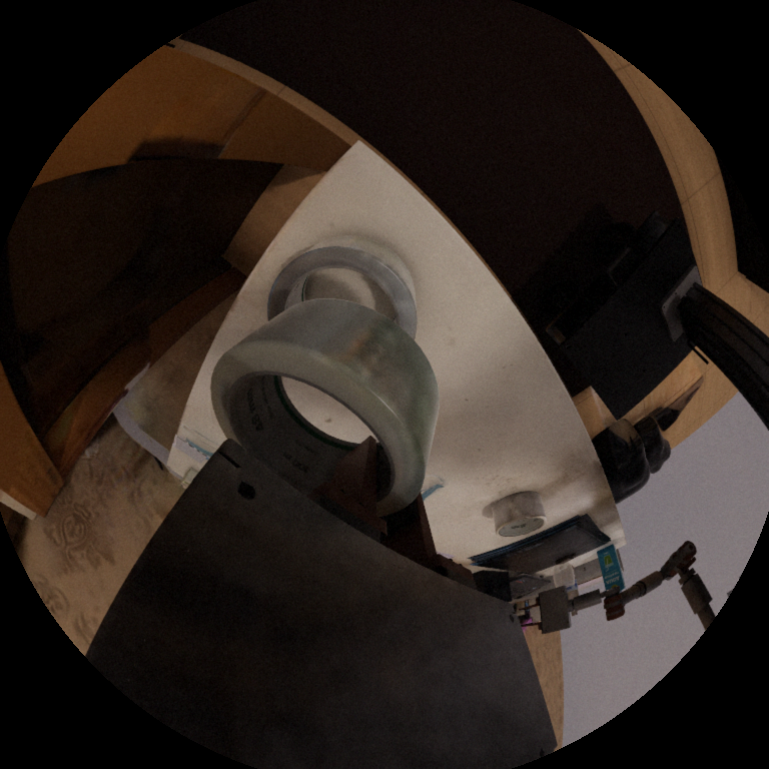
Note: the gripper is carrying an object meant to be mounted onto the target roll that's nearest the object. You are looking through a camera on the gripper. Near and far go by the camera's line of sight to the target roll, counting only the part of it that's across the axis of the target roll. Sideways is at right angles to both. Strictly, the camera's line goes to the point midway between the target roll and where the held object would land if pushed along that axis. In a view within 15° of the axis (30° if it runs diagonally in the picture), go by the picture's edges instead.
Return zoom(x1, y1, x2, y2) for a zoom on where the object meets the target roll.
zoom(140, 180, 450, 490)
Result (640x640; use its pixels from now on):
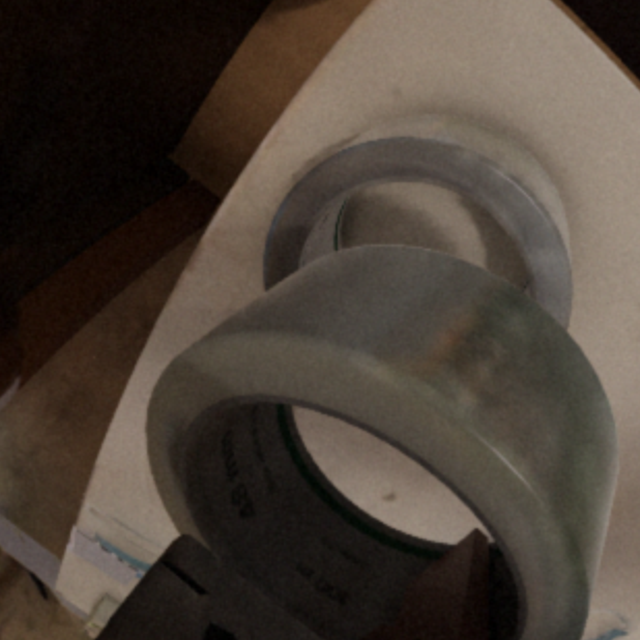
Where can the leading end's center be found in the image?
(417,437)
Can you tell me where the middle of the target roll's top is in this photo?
(409,298)
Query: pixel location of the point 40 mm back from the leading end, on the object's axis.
(347,543)
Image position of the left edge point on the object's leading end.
(253,349)
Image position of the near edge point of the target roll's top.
(465,148)
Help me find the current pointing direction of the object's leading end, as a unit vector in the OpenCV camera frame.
[0.27, -0.56, 0.78]
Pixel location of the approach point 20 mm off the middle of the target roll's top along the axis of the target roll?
(395,329)
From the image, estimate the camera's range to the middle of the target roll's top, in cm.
18.7 cm
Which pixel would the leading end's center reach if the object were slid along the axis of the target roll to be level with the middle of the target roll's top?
(444,343)
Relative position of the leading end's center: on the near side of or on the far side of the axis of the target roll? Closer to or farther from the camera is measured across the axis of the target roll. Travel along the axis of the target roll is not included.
Far side
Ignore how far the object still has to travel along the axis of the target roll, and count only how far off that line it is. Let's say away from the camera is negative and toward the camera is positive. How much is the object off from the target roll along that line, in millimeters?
-11.5 mm
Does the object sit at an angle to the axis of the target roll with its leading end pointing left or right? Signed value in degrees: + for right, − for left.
12
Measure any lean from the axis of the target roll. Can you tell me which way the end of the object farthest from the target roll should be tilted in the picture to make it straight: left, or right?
Right
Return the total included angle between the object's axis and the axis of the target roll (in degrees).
12°
